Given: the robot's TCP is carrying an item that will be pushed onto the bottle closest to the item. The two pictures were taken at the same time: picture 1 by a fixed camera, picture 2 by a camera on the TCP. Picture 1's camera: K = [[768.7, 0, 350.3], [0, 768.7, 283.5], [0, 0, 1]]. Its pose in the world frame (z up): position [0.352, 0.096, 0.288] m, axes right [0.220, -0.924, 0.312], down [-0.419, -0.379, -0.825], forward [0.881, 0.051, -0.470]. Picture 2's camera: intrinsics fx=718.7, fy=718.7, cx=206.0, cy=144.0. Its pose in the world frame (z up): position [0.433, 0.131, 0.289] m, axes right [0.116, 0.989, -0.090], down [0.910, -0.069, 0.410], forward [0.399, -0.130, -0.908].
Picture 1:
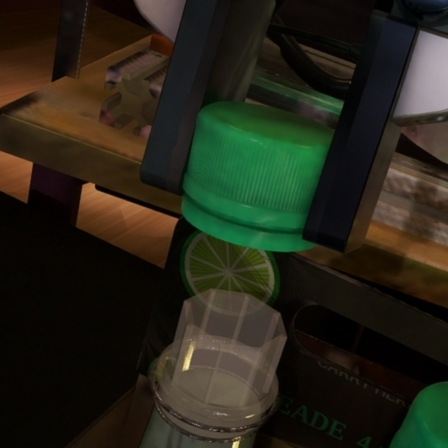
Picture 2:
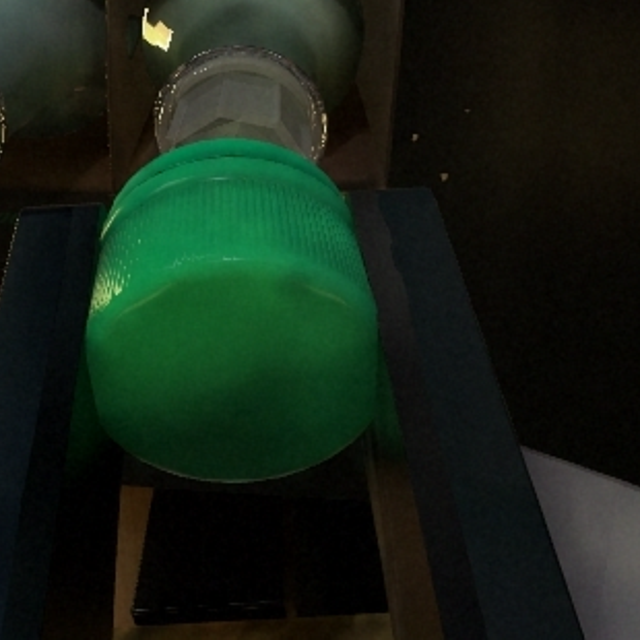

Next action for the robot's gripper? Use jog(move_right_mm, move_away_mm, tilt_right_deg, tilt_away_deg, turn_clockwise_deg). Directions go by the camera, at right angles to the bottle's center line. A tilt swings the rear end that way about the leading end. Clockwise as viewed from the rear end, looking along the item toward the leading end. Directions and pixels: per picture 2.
jog(-0.4, 4.3, -6, -4, 0)
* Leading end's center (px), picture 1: (252, 222)
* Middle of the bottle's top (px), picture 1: (235, 319)
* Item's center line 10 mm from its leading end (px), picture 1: (264, 168)
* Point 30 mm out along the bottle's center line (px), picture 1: (277, 181)
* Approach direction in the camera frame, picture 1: [-0.31, 0.83, 0.47]
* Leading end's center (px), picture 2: (228, 246)
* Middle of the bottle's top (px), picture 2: (233, 180)
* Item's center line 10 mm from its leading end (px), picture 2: (232, 314)
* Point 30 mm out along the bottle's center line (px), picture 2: (215, 324)
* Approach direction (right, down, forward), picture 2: [0.09, -0.41, 0.91]
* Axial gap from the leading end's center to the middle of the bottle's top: 22.9 mm
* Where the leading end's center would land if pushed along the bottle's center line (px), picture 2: (239, 151)
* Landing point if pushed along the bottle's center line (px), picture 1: (222, 326)
